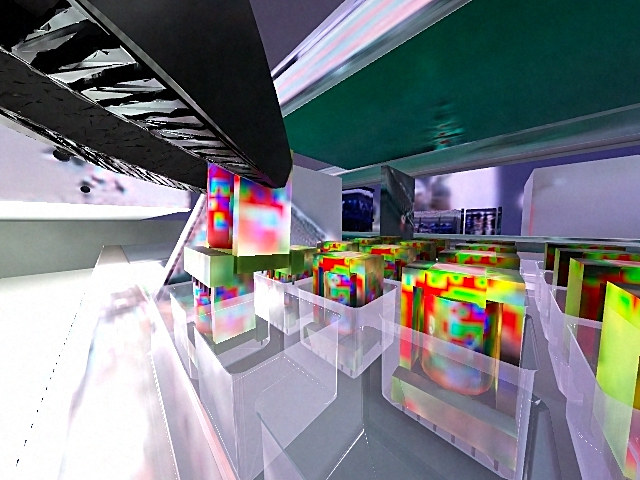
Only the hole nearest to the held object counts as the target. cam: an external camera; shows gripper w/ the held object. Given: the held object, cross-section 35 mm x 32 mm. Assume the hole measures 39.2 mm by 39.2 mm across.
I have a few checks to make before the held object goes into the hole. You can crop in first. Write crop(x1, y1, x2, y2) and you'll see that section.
crop(80, 100, 420, 440)
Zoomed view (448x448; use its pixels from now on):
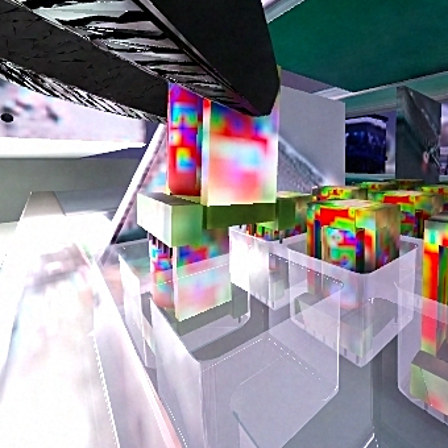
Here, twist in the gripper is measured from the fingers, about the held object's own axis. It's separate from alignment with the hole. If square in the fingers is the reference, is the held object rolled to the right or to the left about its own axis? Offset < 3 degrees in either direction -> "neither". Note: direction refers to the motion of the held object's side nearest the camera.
neither
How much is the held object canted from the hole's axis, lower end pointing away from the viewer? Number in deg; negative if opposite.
-1.2
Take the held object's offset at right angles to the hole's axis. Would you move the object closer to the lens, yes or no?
Yes
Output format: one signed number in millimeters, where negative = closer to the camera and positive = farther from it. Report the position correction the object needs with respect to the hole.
-11.2
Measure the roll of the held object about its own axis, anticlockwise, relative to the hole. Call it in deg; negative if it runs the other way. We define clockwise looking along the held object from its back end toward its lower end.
0.2
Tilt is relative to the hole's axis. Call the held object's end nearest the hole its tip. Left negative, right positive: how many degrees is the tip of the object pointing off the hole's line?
-3.7°
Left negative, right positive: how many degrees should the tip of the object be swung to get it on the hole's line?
3.7°
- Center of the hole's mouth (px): (245, 285)
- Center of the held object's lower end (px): (216, 241)
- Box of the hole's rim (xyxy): [143, 251, 348, 366]
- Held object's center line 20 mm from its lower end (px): (218, 176)
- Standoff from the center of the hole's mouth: 10.2 mm
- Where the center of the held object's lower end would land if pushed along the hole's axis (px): (218, 273)
